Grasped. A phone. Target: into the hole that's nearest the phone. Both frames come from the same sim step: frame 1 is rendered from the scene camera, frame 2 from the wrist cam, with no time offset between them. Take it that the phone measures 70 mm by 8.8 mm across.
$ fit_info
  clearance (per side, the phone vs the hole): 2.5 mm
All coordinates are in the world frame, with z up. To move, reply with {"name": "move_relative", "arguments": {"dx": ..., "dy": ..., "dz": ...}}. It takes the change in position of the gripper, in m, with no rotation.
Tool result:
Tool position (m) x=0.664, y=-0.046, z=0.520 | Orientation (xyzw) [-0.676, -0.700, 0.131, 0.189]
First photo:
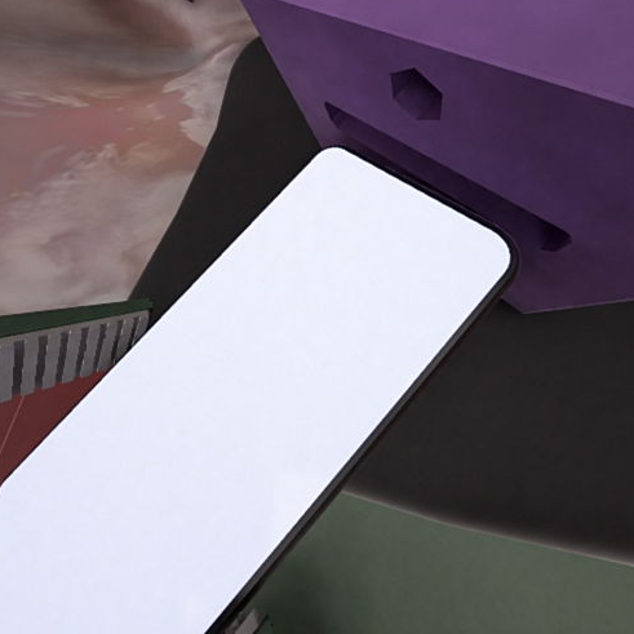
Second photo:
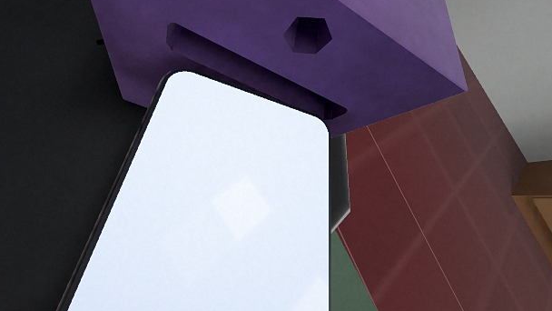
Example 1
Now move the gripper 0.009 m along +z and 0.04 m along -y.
{"name": "move_relative", "arguments": {"dx": 0.000, "dy": -0.040, "dz": 0.009}}
